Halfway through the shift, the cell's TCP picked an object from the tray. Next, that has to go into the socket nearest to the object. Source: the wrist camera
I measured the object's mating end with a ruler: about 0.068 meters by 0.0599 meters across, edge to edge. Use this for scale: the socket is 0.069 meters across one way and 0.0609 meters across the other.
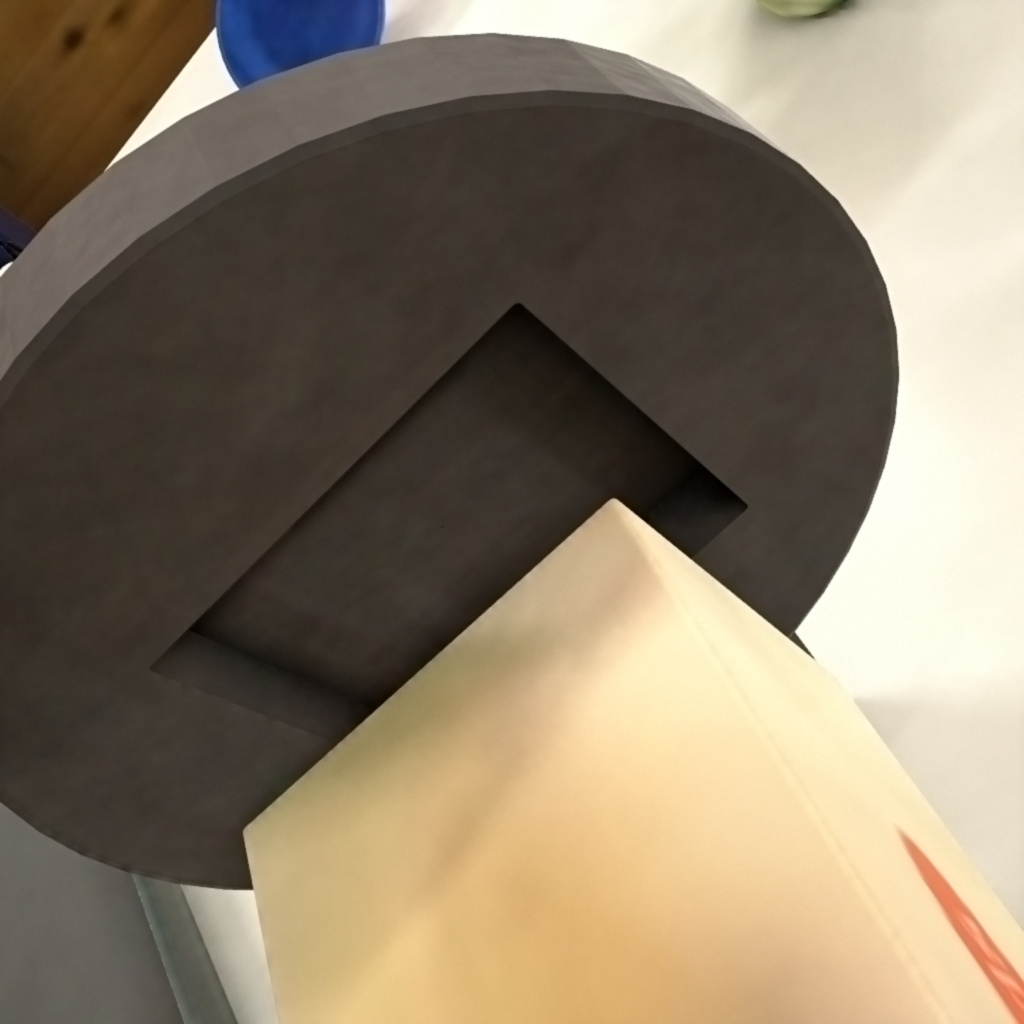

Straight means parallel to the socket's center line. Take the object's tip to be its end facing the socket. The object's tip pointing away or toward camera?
away
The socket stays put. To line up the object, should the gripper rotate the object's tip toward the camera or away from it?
Rotate the tip 4° toward the camera.
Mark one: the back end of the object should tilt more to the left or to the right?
right
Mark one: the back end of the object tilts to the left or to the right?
left
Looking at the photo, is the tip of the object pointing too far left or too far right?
It's pointing too far right.
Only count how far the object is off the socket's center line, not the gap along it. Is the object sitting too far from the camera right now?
Yes
